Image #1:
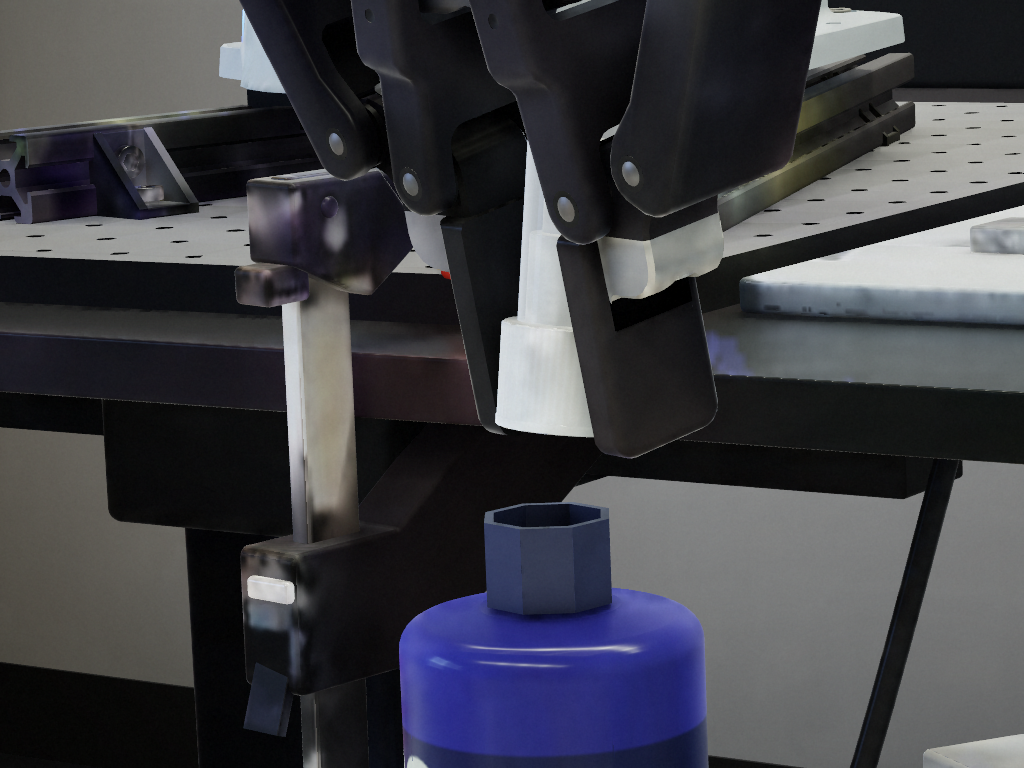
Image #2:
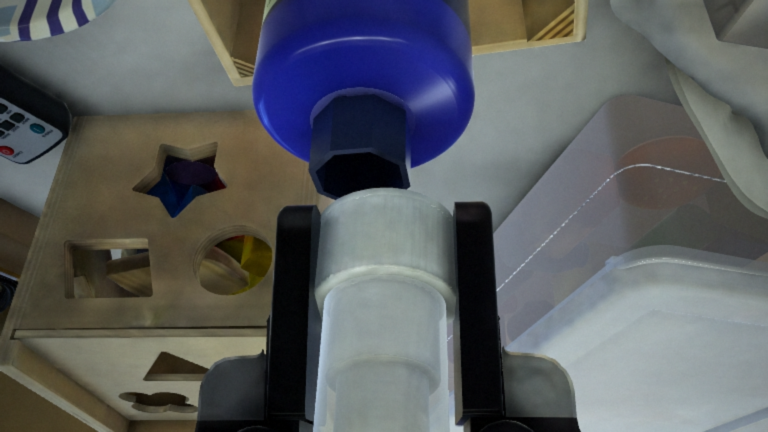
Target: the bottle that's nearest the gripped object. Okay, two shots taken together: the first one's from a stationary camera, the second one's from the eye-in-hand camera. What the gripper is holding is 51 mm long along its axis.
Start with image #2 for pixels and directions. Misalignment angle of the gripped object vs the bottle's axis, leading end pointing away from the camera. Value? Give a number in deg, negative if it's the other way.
+6
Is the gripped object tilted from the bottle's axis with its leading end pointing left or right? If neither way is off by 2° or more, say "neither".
neither
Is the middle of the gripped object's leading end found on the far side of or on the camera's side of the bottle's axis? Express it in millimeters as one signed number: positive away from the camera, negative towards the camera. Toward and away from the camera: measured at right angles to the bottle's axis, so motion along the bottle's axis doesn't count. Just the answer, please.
-3.2
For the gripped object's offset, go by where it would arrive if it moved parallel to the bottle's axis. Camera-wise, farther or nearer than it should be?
Nearer
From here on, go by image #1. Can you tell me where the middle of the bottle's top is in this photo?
[547, 515]
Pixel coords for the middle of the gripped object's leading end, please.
[579, 427]
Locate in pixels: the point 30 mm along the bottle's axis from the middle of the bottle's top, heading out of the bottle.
[541, 336]
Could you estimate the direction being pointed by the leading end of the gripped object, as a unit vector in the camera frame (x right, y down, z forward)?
[-0.05, 0.99, 0.10]
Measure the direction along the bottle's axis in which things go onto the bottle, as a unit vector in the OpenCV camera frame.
[0.04, 0.98, 0.17]
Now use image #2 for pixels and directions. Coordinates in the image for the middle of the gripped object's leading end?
[387, 232]
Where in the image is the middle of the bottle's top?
[360, 178]
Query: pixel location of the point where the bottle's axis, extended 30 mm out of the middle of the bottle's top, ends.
[354, 307]
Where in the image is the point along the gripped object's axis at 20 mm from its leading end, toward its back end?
[384, 321]
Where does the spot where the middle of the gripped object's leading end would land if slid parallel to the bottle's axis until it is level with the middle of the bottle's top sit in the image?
[388, 170]
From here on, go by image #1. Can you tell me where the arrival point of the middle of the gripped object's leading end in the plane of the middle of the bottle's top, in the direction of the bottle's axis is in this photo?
[582, 517]
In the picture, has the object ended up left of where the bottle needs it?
No
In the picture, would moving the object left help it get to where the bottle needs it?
Yes
